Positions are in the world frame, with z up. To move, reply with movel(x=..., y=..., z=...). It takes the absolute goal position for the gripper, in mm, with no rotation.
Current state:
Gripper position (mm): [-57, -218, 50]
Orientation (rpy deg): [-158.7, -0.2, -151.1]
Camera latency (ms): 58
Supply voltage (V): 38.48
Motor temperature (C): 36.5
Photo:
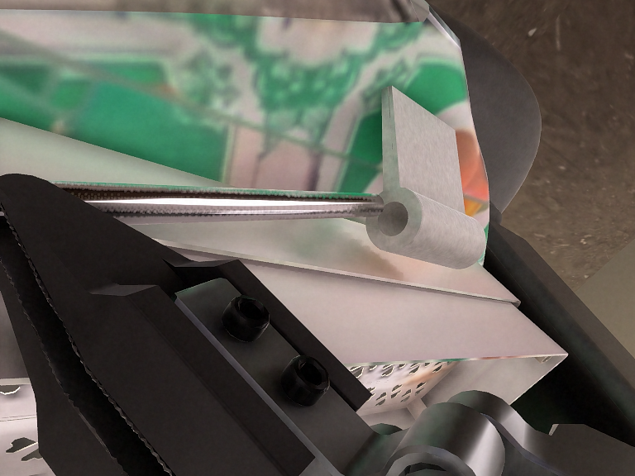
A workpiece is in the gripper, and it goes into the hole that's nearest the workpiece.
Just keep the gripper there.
movel(x=-57, y=-218, z=50)
